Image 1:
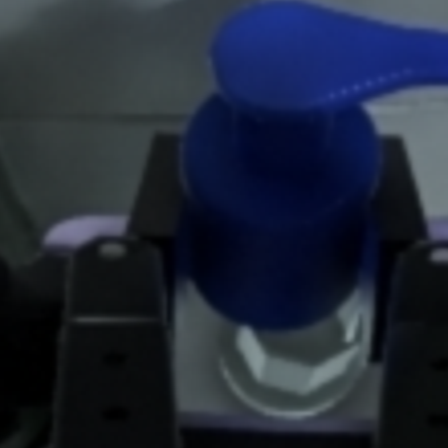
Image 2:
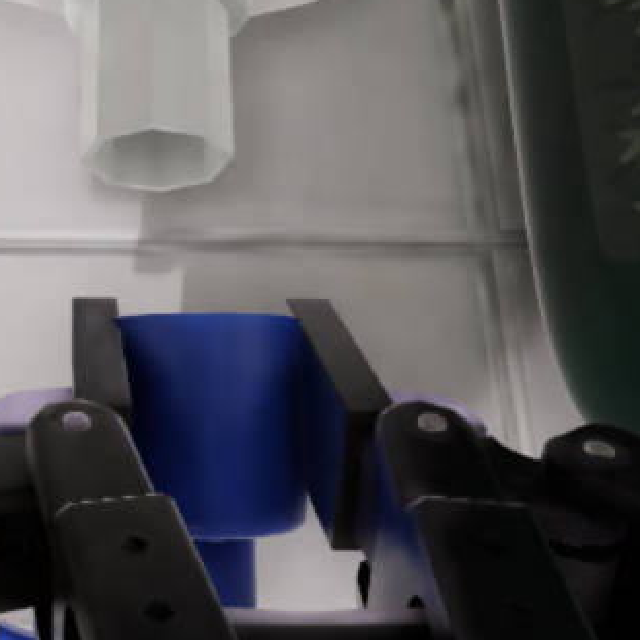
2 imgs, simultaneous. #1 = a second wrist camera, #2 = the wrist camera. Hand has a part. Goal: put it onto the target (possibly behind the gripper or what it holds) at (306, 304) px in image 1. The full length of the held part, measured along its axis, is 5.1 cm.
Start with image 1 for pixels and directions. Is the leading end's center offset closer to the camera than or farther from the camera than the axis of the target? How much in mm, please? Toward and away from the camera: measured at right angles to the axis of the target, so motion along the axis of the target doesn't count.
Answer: Farther, 0.2 mm
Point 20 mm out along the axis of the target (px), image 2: (156,275)
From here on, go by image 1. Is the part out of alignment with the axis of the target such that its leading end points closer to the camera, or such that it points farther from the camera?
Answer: Closer
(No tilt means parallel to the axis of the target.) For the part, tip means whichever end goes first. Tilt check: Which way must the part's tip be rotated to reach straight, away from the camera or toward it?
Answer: The tip must be rotated 12.6° away from the camera.
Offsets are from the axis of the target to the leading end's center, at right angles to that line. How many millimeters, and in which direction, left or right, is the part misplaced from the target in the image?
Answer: 7.7 mm, left
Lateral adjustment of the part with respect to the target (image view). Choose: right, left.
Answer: Right
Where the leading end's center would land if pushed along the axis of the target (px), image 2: (199,167)
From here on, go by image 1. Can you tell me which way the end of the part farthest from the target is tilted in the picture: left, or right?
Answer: Left
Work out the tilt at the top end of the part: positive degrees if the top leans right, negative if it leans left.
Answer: -4.6°
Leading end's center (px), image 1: (275,252)
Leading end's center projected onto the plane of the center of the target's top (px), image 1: (267,293)
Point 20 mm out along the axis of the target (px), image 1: (316,274)
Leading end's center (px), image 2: (203,319)
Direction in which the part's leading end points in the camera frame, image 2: [0.00, -0.98, 0.19]
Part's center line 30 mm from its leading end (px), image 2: (207,519)
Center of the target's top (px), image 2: (156,160)
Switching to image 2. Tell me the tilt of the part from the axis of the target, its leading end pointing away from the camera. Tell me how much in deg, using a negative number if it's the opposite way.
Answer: -13.4
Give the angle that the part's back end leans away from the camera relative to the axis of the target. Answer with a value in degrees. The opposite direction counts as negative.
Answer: 13.4
